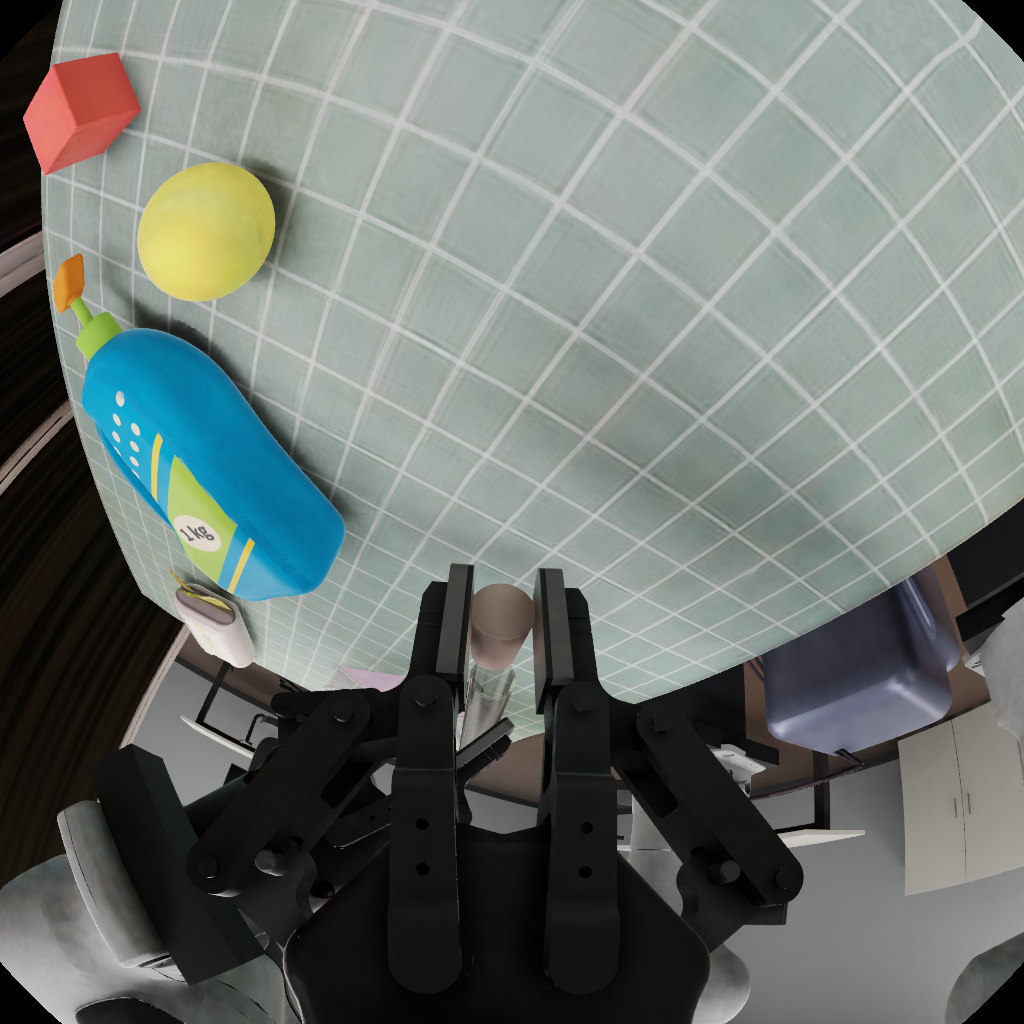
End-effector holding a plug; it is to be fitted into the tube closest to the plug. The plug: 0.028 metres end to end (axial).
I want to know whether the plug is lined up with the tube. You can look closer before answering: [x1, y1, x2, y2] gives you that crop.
[400, 580, 550, 730]
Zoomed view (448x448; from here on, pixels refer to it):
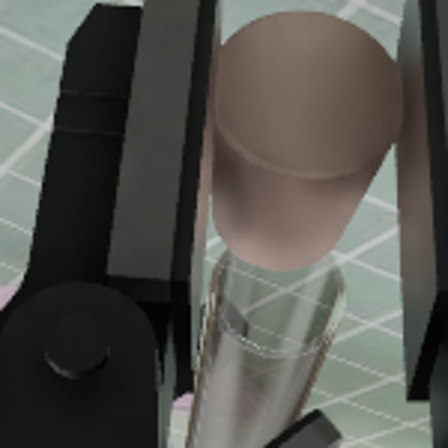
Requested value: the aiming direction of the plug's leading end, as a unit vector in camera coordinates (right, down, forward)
[-0.14, 0.68, 0.72]
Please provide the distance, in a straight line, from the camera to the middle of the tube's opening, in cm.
19.7 cm
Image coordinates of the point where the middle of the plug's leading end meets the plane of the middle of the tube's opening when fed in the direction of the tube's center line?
(253, 315)
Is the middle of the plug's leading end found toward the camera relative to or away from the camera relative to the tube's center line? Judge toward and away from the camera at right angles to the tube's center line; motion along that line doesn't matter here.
Toward
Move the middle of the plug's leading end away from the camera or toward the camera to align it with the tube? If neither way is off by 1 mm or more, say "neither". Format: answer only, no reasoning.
Away
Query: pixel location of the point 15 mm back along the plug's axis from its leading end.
(293, 150)
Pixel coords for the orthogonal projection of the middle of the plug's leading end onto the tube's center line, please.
(308, 183)
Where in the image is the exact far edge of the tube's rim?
(292, 237)
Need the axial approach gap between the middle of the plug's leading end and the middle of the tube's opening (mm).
36 mm
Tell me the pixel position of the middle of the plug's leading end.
(278, 211)
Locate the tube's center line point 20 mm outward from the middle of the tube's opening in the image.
(293, 235)
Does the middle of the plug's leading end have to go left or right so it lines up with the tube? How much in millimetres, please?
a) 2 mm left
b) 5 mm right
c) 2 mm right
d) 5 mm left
c
